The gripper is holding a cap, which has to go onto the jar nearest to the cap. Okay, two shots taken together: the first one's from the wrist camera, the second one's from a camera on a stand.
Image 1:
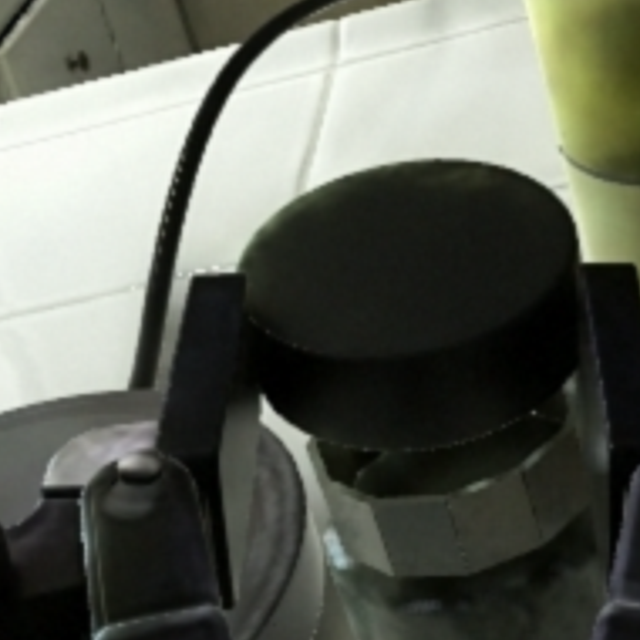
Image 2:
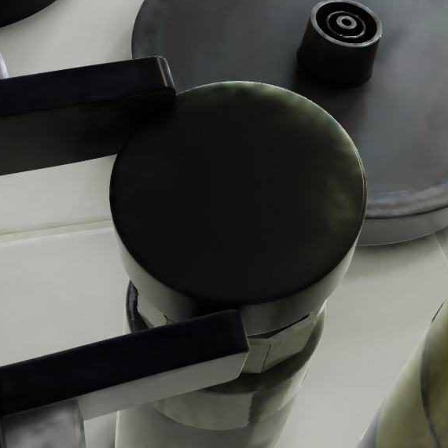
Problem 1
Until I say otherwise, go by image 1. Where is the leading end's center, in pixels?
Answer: [420, 339]
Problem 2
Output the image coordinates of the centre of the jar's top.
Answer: [445, 415]
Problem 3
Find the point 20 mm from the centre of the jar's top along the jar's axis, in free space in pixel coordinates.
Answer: [404, 287]
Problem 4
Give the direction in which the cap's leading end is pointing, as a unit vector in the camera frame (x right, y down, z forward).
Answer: [0.21, 0.85, 0.47]
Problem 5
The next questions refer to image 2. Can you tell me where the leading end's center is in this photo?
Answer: [238, 223]
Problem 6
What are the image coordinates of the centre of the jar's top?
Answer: [238, 260]
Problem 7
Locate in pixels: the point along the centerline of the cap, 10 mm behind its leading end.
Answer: [239, 195]
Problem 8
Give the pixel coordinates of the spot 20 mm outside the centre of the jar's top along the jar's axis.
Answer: [253, 197]
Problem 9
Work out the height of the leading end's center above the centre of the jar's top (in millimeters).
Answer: 13.0 mm
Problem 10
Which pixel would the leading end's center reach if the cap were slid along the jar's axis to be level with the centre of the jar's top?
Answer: [229, 263]
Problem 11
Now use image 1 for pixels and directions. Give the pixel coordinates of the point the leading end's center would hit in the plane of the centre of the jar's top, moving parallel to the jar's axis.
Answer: [447, 423]
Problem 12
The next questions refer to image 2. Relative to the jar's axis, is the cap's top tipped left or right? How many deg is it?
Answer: Left, 5°
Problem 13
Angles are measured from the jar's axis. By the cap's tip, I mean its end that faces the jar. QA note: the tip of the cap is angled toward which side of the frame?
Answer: Right
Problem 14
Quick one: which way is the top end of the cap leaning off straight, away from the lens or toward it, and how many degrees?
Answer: Toward the lens, 8°
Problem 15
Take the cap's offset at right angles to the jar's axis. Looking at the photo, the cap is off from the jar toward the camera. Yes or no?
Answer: Yes
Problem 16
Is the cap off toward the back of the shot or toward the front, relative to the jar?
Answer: Toward the front
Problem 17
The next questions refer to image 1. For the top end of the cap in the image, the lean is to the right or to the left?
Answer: right
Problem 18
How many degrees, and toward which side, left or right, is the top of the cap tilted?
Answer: 4 degrees, right
